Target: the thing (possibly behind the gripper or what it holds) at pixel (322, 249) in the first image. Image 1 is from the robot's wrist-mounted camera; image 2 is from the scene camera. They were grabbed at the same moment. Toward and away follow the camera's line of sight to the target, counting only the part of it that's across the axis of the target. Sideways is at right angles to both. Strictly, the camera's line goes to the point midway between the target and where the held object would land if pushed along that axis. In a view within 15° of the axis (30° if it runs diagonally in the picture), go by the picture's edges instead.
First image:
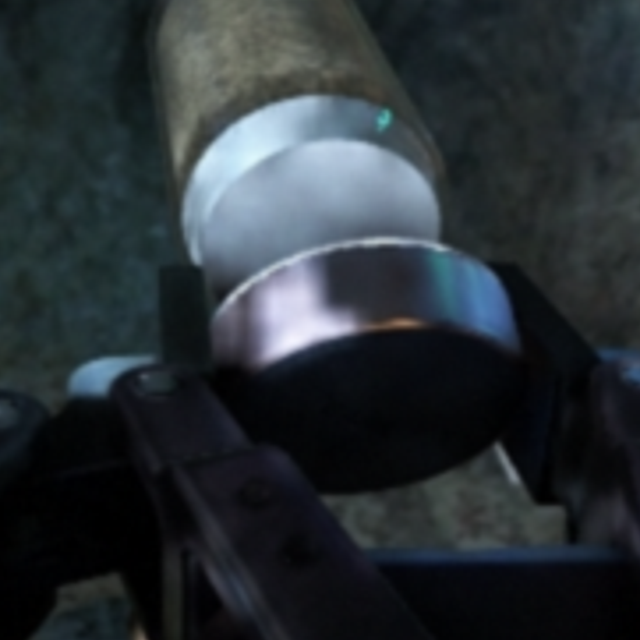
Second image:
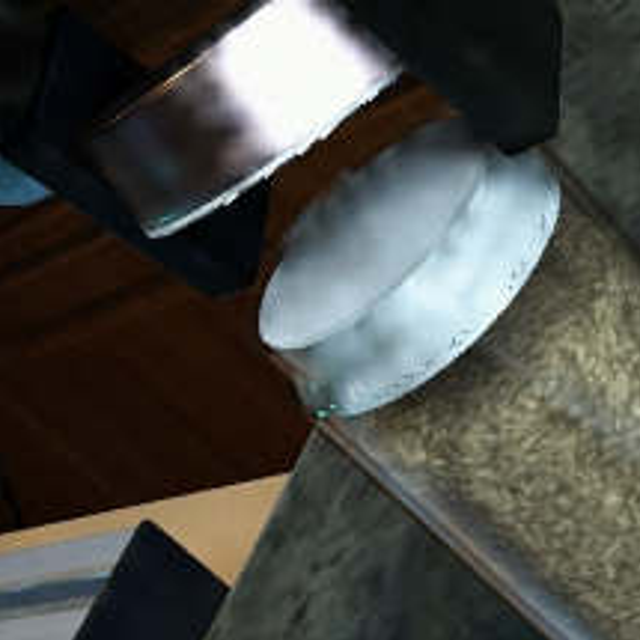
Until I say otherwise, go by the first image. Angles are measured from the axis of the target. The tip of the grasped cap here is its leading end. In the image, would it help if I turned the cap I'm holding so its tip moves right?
No
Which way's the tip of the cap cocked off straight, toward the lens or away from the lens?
Toward
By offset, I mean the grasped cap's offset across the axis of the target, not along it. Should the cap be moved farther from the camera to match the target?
No
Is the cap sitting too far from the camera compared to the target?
Yes
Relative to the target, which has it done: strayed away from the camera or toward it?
away
